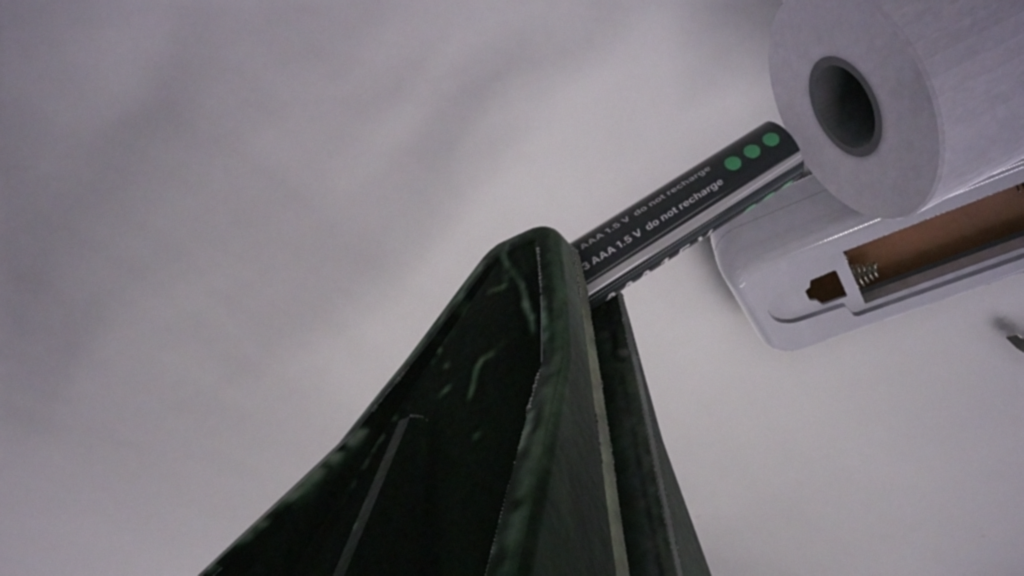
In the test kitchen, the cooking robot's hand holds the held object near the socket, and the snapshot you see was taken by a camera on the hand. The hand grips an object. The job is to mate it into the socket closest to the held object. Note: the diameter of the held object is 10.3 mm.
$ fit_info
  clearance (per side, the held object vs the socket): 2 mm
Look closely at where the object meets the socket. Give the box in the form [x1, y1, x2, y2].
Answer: [550, 0, 1020, 470]
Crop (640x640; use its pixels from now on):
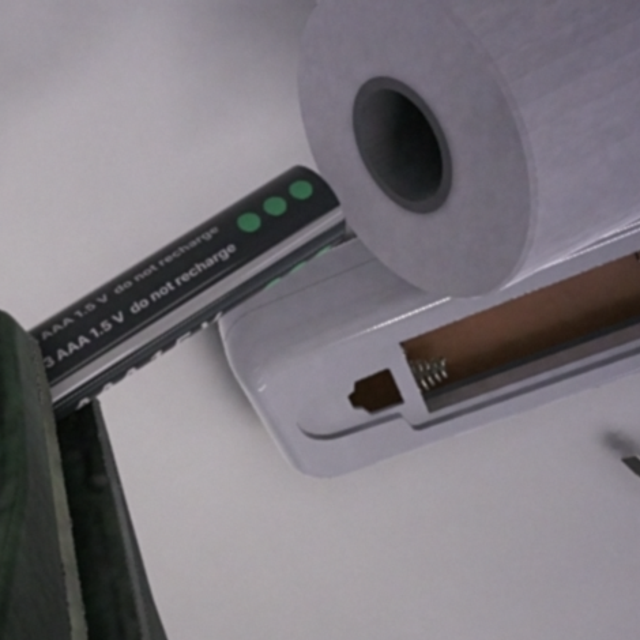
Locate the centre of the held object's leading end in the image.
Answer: [317, 202]
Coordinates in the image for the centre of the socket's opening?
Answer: [399, 146]
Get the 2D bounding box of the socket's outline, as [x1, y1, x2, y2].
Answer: [360, 88, 442, 201]
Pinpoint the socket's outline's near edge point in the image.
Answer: [433, 129]
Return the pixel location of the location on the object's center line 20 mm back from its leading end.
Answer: [174, 292]
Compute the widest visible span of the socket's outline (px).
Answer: 121
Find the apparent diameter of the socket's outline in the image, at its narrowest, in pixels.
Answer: 70
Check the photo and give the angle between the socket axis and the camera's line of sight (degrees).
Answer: 59
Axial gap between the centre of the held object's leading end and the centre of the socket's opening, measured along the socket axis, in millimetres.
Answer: 13 mm
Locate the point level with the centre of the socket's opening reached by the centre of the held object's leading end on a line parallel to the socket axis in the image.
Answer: [415, 153]
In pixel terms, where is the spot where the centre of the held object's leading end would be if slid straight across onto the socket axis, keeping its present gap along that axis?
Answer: [303, 194]
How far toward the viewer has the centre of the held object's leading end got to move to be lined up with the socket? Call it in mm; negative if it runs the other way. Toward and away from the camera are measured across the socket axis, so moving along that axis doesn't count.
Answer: -2
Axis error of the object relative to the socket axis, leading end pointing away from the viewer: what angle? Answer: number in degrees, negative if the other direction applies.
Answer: 1
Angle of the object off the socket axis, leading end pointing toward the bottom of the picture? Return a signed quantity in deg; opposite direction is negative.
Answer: -5
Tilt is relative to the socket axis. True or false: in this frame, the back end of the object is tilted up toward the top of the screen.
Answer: False
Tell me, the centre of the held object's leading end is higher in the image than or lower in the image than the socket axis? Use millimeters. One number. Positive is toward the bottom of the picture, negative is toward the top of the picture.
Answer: 2
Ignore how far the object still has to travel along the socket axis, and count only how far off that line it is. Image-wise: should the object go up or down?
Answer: Up
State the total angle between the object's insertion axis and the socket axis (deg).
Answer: 5
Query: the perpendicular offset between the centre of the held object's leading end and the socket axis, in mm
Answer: 3
